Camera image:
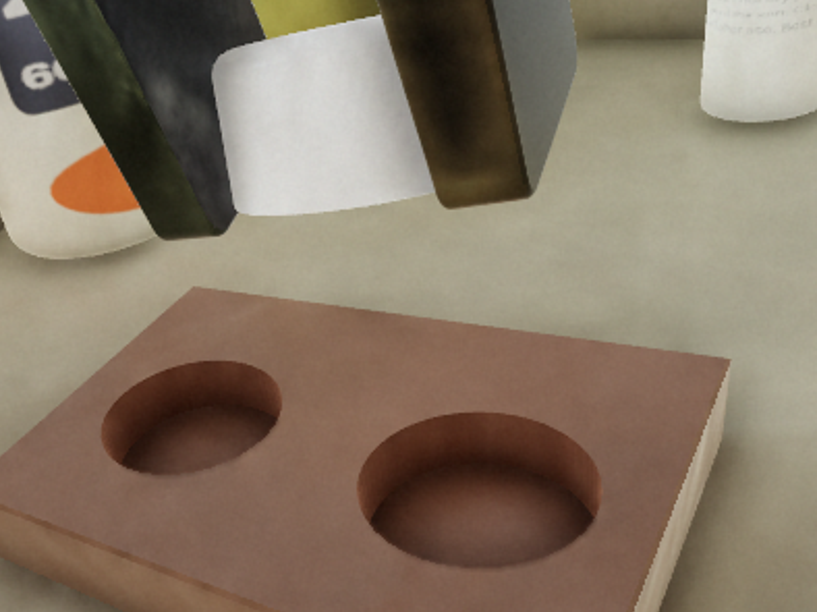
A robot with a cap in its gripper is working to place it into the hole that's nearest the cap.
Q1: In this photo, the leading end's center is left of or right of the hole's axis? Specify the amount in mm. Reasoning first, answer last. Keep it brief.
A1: Leading end at (362,186), hole at (473,482)
Gap along the axis ≈ 35.5 mm
Pushed straight in, it lands at (405,468)
Its miss has a component of 65.8 px left
Scale that way ≈ 8.99 px/mm
Offset = 65.8 / 8.99 = 7.3 mm
Answer: left, 7.3 mm

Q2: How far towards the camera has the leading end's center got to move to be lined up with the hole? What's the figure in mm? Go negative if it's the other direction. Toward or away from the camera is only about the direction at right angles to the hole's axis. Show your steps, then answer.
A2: Leading end at (362,186), hole at (473,482)
Gap along the axis ≈ 35.5 mm
Pushed straight in, it lands at (405,468)
Its miss has a component of 20.4 px away from the camera
Scale that way ≈ 5.91 px/mm
Offset = 20.4 / 5.91 = 3.5 mm
Answer: 3.5

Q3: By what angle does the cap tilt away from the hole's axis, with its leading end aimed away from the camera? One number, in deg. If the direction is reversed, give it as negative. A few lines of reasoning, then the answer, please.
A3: If it were straight, the cap would be seen about 67° from end-on
It's seen about 82° from end-on
Its top leans 82 - 67 = 15° away from the camera, so its leading end points towards the camera
Answer: -15
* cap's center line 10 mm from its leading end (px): (348,74)
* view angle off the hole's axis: 47°
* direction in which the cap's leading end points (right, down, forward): [0.18, 0.92, 0.34]
